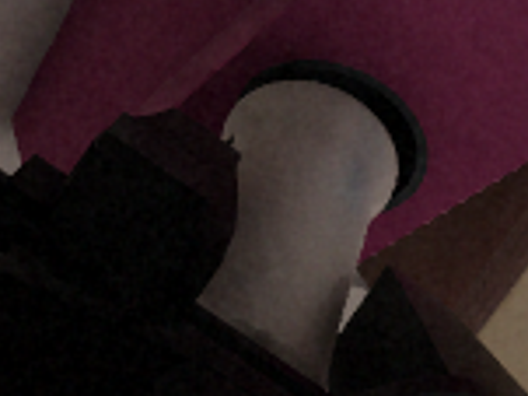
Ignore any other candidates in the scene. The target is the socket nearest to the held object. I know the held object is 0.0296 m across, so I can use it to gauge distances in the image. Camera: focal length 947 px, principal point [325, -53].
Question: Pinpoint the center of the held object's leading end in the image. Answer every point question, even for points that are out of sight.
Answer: [309, 154]
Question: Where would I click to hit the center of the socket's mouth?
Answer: [328, 141]
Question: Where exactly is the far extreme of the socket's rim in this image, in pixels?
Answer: [304, 199]
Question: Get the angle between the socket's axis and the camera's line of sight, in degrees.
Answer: 45 deg
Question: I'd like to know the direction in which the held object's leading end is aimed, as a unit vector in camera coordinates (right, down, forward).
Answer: [0.22, -0.42, 0.88]
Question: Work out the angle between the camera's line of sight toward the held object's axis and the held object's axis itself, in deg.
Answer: 40 deg
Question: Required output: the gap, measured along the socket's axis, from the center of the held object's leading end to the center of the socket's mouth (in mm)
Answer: 4.2 mm
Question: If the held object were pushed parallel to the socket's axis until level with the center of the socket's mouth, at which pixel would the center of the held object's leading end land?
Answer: [316, 137]
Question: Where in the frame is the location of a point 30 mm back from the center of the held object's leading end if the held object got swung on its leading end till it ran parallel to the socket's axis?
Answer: [249, 299]
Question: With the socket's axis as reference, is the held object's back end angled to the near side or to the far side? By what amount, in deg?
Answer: near side, 6 deg
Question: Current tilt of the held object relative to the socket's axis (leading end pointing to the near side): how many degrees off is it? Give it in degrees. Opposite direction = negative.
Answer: -6
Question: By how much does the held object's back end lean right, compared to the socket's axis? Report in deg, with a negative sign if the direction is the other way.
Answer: 1
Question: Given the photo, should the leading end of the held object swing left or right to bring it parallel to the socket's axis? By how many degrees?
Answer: right, 1 deg
